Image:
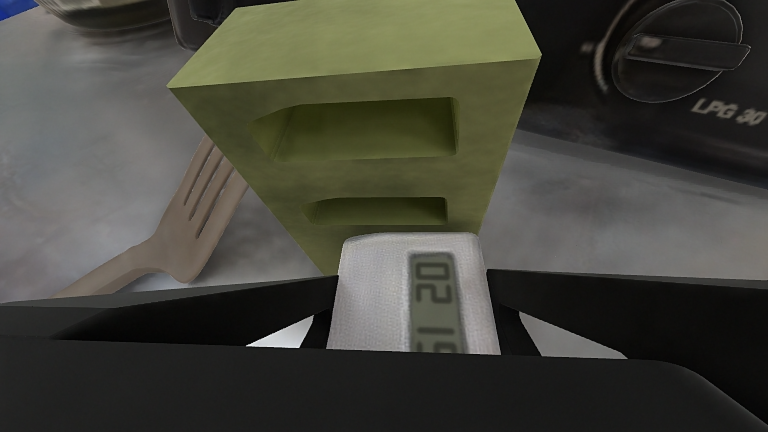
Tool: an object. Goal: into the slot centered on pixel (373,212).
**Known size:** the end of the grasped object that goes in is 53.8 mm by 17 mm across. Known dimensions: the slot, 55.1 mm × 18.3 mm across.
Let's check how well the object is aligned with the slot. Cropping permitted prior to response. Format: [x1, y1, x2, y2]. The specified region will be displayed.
[260, 20, 670, 430]
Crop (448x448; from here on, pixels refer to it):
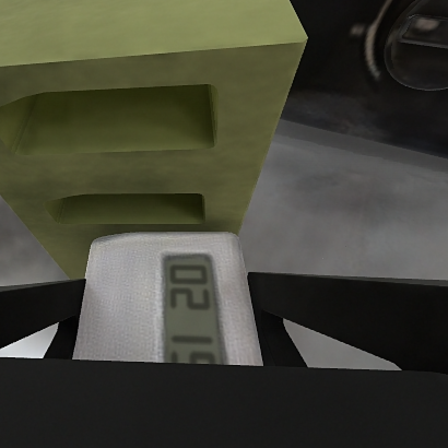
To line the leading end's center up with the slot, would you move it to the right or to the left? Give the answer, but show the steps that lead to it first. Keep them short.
Leading end at (164, 242), slot at (123, 209)
Gap along the axis ≈ 3.5 mm
Pushed straight in, it lands at (164, 233)
Its miss has a component of 41.9 px to the right
Scale that way ≈ 2.8 px/mm
Offset = 41.9 / 2.8 = 15.0 mm
Final answer: Left
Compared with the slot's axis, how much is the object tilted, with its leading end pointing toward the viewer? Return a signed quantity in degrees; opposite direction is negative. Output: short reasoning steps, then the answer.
If it were straight, the object would be seen about 62° from end-on
It's seen about 58° from end-on
Its back end leans 62 - 58 = 4° toward the viewer, so its leading end points away from the viewer
Final answer: -4
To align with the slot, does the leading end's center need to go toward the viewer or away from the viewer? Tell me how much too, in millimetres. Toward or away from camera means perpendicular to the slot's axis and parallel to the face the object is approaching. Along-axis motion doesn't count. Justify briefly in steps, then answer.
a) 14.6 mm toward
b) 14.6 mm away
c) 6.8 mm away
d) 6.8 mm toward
Leading end at (164, 242), slot at (123, 209)
Gap along the axis ≈ 3.5 mm
Pushed straight in, it lands at (164, 233)
Its miss has a component of 21.3 px away from the viewer
Scale that way ≈ 1.46 px/mm
Offset = 21.3 / 1.46 = 14.6 mm
Final answer: a
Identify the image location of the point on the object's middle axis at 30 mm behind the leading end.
(164, 324)
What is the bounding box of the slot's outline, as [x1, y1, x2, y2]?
[43, 193, 205, 224]
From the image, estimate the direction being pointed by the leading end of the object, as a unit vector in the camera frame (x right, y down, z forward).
[0.06, -0.79, 0.61]
